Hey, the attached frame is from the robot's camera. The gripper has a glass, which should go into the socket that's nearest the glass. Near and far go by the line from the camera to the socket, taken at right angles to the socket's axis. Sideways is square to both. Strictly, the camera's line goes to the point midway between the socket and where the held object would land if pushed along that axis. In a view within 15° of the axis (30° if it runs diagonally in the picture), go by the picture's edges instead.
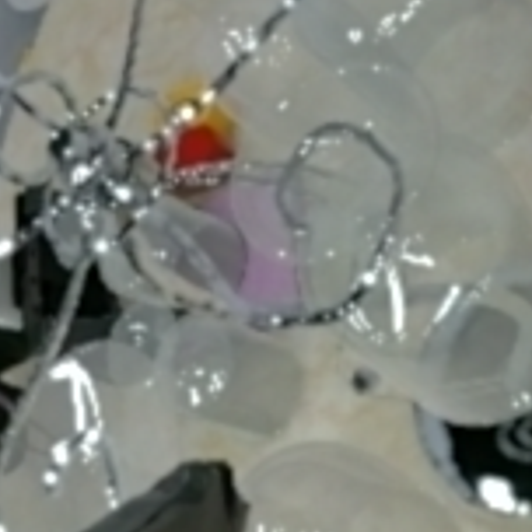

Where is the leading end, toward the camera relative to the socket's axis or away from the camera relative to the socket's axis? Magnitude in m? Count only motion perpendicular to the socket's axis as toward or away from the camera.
Can't tell exactly from this view: probably between 0.006 m toward and 0.009 m away. A closer look or another angle would help.
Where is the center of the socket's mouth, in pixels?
(208, 269)
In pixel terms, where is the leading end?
(206, 269)
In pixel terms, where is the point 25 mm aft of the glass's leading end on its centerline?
(181, 259)
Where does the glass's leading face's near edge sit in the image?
(239, 284)
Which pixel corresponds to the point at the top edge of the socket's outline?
(230, 223)
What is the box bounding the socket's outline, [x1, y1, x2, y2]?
[172, 221, 247, 319]
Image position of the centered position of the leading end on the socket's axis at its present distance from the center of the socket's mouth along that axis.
(206, 269)
